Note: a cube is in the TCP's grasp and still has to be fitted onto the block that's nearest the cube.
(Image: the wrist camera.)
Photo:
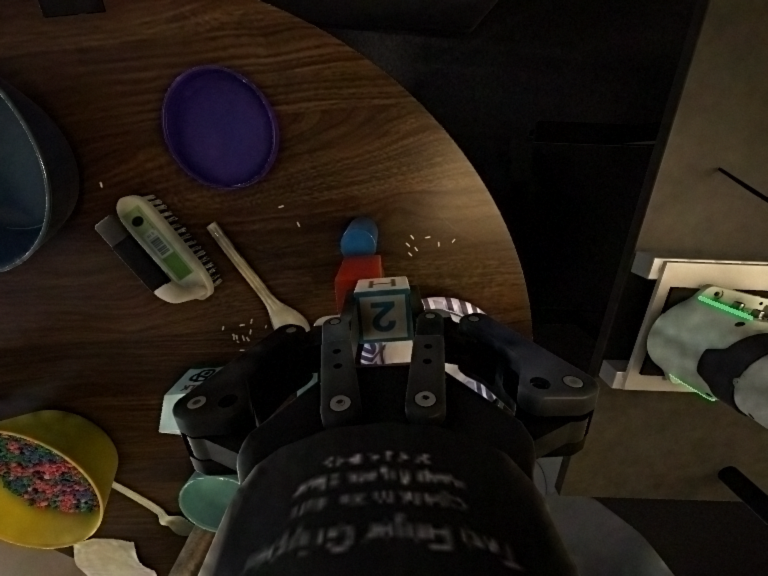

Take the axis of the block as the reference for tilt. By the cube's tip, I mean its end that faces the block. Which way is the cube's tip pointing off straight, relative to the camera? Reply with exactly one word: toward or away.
away
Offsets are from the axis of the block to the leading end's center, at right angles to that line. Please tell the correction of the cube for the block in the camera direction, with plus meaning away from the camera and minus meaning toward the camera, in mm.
+5.3 mm
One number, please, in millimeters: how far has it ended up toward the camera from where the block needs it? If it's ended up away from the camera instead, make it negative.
+5.3 mm
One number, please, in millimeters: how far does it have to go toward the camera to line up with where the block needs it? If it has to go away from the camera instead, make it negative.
-5.3 mm
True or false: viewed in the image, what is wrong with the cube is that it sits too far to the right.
True
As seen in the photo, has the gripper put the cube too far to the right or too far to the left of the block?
It has put it too far to the right.
